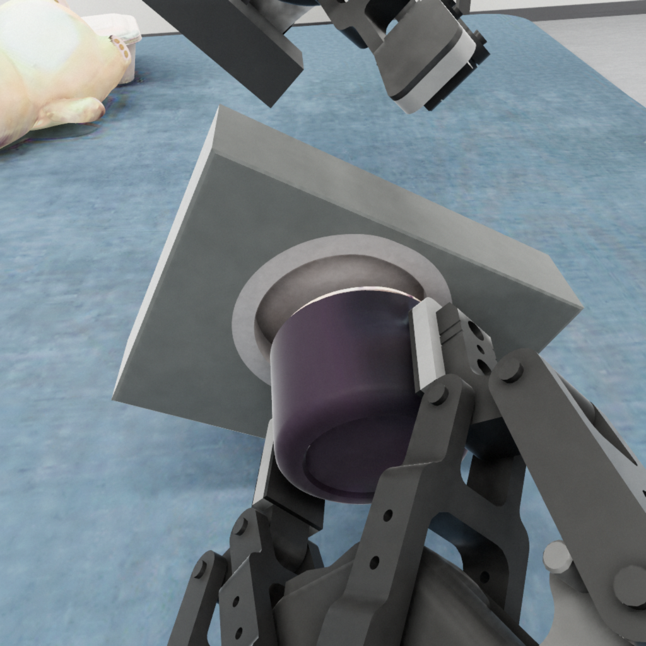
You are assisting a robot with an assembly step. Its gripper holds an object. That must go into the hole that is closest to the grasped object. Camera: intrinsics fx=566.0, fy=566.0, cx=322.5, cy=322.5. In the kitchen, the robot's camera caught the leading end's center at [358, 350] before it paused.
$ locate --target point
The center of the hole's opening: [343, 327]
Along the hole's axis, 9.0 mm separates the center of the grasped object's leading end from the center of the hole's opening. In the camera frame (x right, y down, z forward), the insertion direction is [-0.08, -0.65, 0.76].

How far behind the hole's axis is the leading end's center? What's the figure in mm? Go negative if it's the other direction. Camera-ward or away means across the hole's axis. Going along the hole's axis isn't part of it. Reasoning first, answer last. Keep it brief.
Leading end at [358, 350], hole at [343, 327]
Gap along the axis ≈ 9.0 mm
Pushed straight in, it lands at [355, 332]
Its miss has a component of 6.6 px away from the viewer
Scale that way ≈ 2.16 px/mm
Offset = 6.6 / 2.16 = 3.1 mm
Answer: 3.1

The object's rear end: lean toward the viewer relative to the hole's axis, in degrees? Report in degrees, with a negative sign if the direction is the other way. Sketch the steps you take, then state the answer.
Leading end at [358, 350]
30 mm back along its center line: [370, 423]
If it were straight, that would be at [371, 419]
The difference has a component of 3.3 px away from the viewer
At about 2.15 px/mm, that's 3.3 / 2.15 = 1.5 mm
Its rear end leans asin(1.5 / 30) = 3° that way, so its leading end points toward the viewer
Answer: -3

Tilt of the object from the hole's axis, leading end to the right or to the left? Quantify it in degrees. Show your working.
Leading end at [358, 350]
30 mm back along its center line: [370, 423]
If it were straight, that would be at [371, 419]
The difference has a component of 1.3 px to the left
At about 3.38 px/mm, that's 1.3 / 3.38 = 0.4 mm
Its rear end leans asin(0.4 / 30) = 1° that way, so its leading end points to the right
Answer: right, 1°

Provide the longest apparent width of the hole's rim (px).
178 px

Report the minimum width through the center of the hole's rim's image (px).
131 px

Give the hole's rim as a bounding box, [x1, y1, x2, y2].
[254, 255, 430, 387]

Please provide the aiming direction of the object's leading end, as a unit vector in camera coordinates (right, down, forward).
[-0.07, -0.69, 0.72]
